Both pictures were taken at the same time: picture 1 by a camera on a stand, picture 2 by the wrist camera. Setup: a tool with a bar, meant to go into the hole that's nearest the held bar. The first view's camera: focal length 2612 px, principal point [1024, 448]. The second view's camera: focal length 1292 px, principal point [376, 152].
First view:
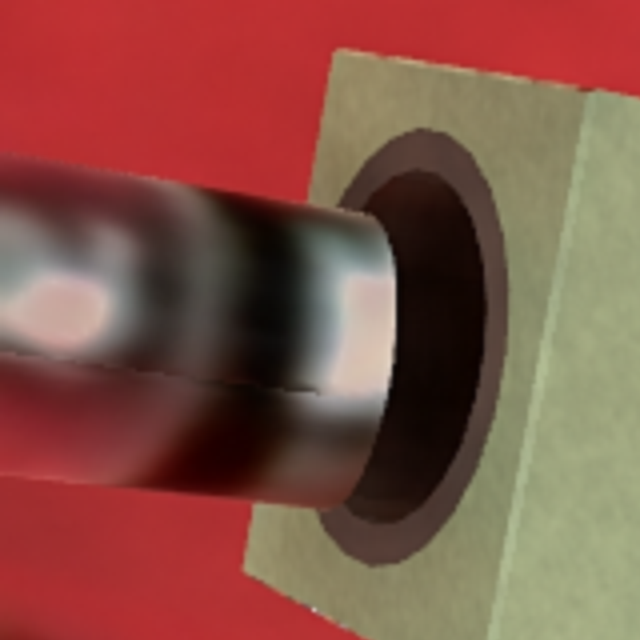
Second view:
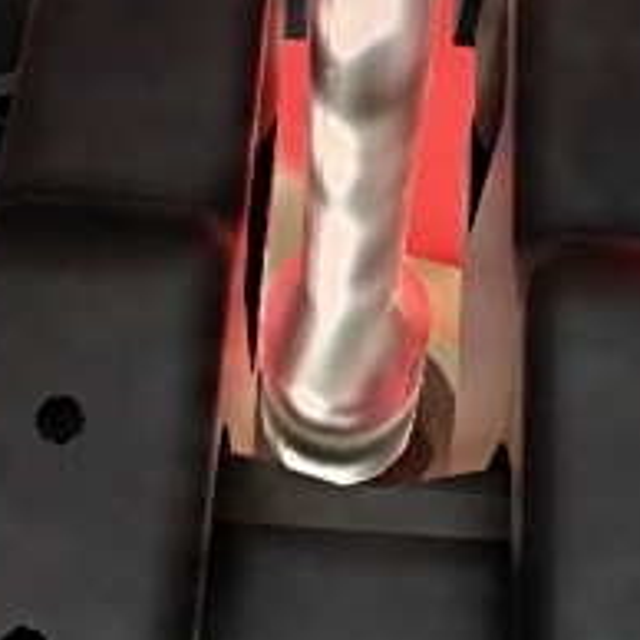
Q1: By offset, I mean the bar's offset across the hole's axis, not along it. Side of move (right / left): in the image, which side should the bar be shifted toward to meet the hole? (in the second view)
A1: Right

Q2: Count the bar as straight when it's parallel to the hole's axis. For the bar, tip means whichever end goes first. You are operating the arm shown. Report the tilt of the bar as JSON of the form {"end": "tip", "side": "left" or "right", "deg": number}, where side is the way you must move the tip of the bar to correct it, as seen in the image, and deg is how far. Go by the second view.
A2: {"end": "tip", "side": "right", "deg": 6}

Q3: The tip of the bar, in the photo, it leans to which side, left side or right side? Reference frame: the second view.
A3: left

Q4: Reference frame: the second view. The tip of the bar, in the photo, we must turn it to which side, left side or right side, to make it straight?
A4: right

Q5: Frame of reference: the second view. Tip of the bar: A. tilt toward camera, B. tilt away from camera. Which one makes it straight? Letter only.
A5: B

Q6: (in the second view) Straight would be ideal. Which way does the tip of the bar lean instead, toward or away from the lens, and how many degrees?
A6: Toward the lens, 7°

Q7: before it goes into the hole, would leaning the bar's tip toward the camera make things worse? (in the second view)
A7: yes

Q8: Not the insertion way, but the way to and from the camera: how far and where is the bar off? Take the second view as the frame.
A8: 0.8 mm too far from the camera

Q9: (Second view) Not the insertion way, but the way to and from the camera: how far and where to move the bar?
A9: 0.8 mm closer to the camera
